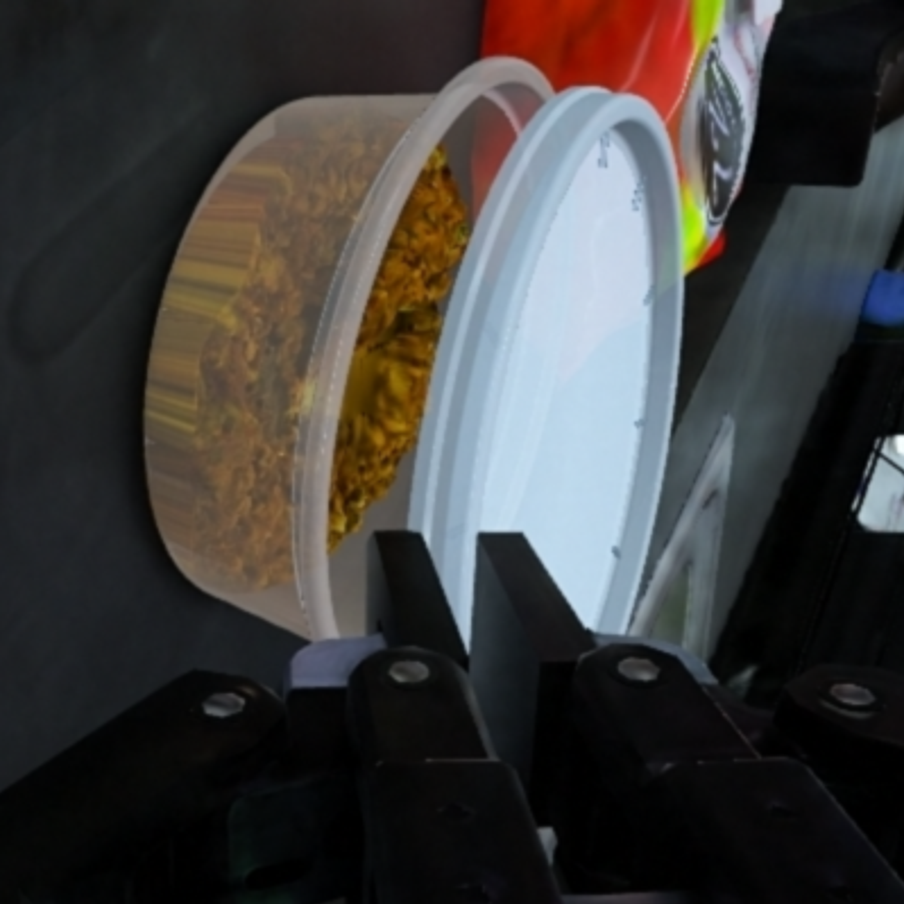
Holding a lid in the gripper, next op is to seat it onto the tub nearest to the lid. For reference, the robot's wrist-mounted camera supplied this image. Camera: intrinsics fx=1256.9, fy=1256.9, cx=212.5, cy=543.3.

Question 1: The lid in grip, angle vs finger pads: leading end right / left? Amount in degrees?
Left, 59 degrees
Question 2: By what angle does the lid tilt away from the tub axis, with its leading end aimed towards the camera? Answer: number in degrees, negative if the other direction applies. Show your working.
Leading end at [546, 463]
10 mm back along its center line: [605, 471]
If it were straight, that would be at [604, 477]
The difference has a component of 0.2 px closer to the camera
At about 1.34 px/mm, that's 0.2 / 1.34 = 0.1 mm
Its tail end leans asin(0.1 / 10) = 1° that way, so its leading end points farther from the camera
Final answer: -1
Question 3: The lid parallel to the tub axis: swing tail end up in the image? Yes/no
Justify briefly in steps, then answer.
Leading end at [546, 463]
10 mm back along its center line: [605, 471]
If it were straight, that would be at [604, 477]
The difference has a component of 5.5 px up in the image
At about 6.11 px/mm, that's 5.5 / 6.11 = 0.9 mm
Its tail end leans asin(0.9 / 10) = 5° that way, so its leading end points down in the image
Final answer: No
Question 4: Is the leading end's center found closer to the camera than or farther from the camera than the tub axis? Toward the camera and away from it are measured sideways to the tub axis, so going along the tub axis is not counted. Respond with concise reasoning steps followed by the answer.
Leading end at [546, 463], tub at [468, 398]
Gap along the axis ≈ 20.8 mm
Pushed straight on, it lands at [432, 435]
Its miss has a component of 25.2 px closer to the camera
Scale that way ≈ 1.85 px/mm
Offset = 25.2 / 1.85 = 13.6 mm
Final answer: Closer
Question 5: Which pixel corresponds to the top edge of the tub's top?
[551, 75]
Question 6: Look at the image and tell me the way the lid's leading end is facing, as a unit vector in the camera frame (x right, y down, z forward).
[-0.85, -0.18, 0.49]
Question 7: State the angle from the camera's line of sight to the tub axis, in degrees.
71 degrees
